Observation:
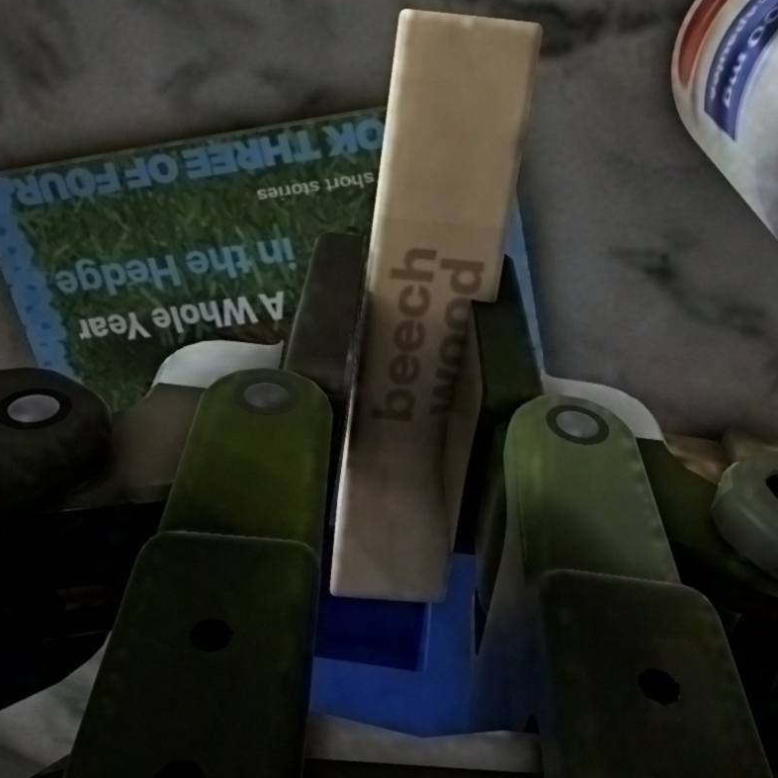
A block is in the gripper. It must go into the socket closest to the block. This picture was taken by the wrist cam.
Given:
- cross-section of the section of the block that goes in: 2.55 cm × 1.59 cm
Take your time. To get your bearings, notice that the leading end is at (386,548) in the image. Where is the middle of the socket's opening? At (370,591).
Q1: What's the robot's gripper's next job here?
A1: Tilt the block's back end 7 degrees toward the camera, pivoting on its leading end. Roll it 5 degrees clockwise, as seen from its back end. Move the block 1.6 mm left and 5.8 mm away from the camera. Then push it straight in.

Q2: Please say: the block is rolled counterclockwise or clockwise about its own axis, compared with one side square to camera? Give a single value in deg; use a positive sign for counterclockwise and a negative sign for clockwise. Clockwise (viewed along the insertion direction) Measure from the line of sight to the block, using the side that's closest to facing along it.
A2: 4

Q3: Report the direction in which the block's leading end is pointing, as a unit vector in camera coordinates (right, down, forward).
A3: [-0.10, 0.96, 0.27]

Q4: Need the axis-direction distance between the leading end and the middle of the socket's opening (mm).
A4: 13.4 mm

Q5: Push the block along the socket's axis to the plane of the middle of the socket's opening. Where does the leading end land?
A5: (376,620)

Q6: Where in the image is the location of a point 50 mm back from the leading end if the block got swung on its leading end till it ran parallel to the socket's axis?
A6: (431,222)
